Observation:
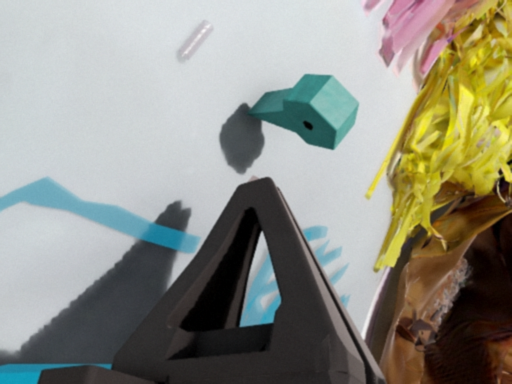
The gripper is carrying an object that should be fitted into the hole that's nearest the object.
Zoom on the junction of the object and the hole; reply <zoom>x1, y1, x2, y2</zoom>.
<zoom>210, 90, 330, 210</zoom>
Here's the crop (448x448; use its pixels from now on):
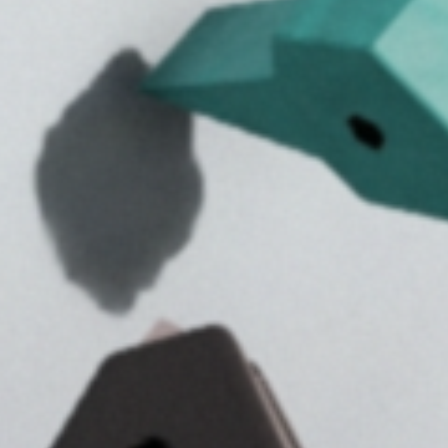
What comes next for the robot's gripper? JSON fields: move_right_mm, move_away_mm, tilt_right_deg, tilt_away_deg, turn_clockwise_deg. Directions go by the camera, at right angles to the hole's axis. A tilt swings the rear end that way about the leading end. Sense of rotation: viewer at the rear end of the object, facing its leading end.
{"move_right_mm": 2.4, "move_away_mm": 0.3, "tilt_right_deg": -9, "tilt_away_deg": 4, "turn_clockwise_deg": 0}
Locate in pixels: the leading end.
(172,331)
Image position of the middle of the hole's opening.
(367,133)
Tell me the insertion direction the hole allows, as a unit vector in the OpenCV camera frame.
[0.62, -0.74, 0.26]
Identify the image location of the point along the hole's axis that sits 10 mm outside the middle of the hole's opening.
(315,195)
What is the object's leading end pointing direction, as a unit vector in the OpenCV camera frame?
[0.48, -0.82, 0.32]
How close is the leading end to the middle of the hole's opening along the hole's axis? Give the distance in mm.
33.0 mm
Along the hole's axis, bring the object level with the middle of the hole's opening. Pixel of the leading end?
(351,118)
